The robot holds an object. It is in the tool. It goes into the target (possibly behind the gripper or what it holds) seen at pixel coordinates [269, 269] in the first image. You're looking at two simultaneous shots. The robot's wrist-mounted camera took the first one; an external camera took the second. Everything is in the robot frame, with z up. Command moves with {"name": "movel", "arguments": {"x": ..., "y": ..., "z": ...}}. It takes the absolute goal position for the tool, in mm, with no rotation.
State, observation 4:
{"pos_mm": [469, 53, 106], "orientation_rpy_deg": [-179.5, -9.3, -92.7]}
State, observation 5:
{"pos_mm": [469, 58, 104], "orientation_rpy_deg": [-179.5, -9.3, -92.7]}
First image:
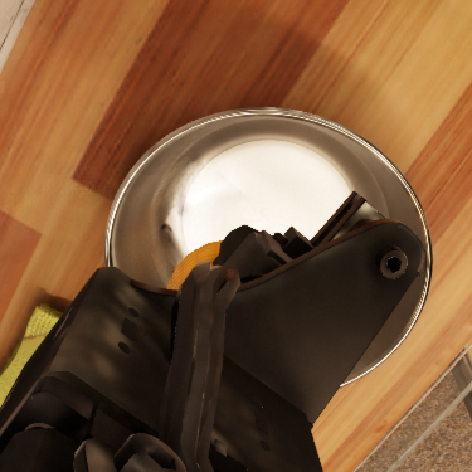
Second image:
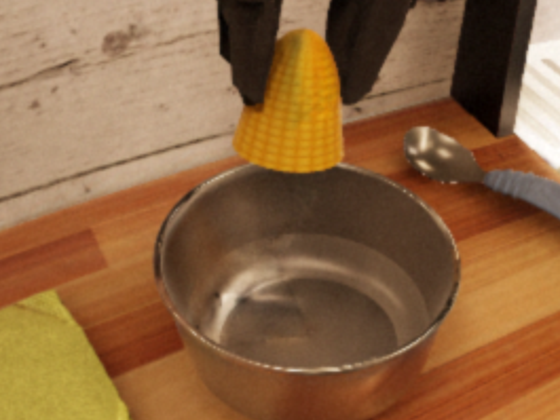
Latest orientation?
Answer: [-179.5, -9.3, -92.7]
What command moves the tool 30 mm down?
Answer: {"name": "movel", "arguments": {"x": 469, "y": 58, "z": 74}}
